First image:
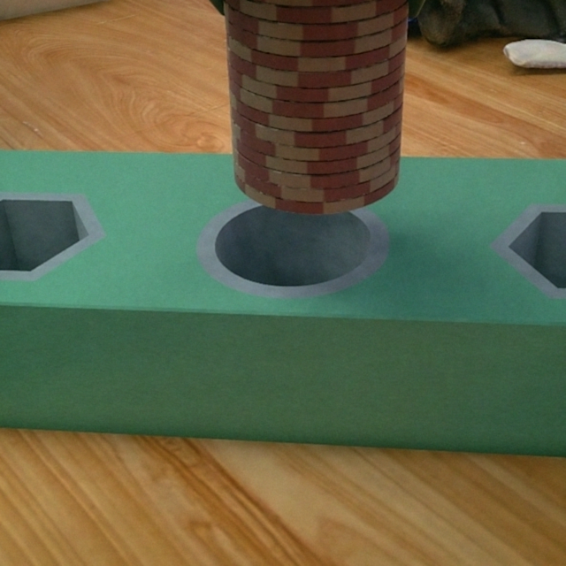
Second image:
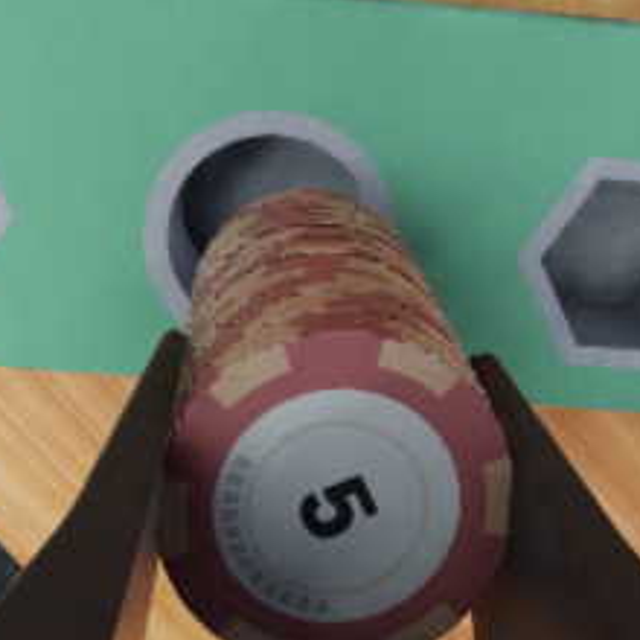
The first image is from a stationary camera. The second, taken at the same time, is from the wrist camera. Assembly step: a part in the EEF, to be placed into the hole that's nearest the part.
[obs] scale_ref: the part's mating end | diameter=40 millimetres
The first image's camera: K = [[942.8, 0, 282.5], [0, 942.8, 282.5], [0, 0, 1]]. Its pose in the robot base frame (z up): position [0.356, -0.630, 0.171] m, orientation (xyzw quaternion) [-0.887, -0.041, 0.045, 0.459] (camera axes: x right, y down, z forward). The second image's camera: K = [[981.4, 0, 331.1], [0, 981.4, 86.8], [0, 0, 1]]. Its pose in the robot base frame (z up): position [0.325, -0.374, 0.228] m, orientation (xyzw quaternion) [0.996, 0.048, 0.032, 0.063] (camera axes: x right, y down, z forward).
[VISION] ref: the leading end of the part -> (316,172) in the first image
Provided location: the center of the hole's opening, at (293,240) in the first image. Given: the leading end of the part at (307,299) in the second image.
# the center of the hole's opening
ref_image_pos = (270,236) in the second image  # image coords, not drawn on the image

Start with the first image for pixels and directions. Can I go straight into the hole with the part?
Not yet. Shift the part 6.4 mm left and 5.0 mm to the far side. Then push it straight in.
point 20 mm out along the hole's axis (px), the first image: (290,171)
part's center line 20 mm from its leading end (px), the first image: (316,93)
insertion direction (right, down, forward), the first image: [0.04, 0.82, 0.58]
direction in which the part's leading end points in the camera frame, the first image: [0.02, 0.82, 0.57]
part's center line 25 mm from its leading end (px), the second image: (315,356)
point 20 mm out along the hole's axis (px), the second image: (269,268)
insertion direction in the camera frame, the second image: [-0.06, -0.13, 0.99]
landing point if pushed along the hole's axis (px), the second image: (303,260)
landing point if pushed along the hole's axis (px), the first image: (318,250)
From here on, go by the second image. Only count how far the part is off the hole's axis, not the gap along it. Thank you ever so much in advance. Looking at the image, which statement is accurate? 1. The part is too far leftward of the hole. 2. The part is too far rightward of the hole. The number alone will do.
2
